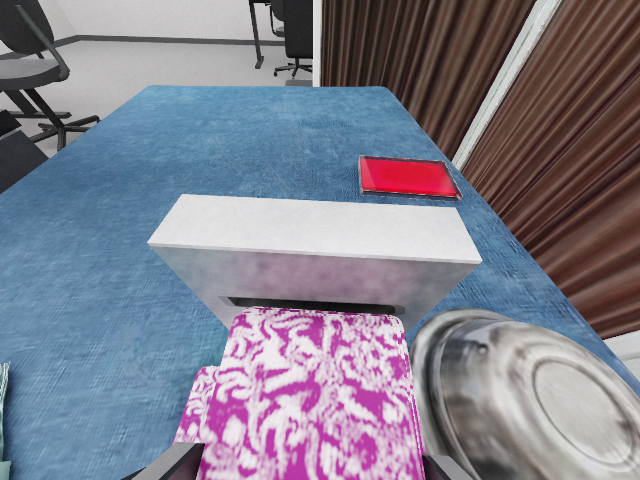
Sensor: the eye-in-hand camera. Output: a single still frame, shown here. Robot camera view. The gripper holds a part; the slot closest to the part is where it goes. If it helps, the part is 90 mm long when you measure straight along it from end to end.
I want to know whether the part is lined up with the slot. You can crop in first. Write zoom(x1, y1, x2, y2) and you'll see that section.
zoom(170, 180, 470, 480)
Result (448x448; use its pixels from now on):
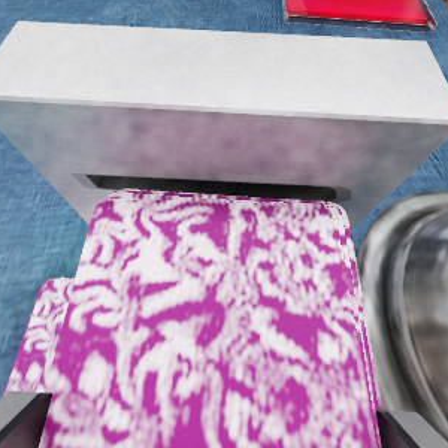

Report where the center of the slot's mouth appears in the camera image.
(213, 188)

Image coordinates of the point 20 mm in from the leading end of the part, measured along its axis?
(221, 288)

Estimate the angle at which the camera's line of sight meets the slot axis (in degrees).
67°

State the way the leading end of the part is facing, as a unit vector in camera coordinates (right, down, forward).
[0.05, -0.79, 0.61]

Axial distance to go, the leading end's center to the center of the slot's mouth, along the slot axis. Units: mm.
2 mm

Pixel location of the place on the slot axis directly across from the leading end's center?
(212, 196)

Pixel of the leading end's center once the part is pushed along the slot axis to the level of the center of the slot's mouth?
(226, 188)

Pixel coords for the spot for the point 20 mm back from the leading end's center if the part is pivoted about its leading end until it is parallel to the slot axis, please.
(221, 288)

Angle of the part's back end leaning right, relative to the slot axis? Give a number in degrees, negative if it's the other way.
0

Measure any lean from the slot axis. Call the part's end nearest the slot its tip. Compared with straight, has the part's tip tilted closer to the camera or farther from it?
Closer to the camera.

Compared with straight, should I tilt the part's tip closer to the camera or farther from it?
Farther from the camera.
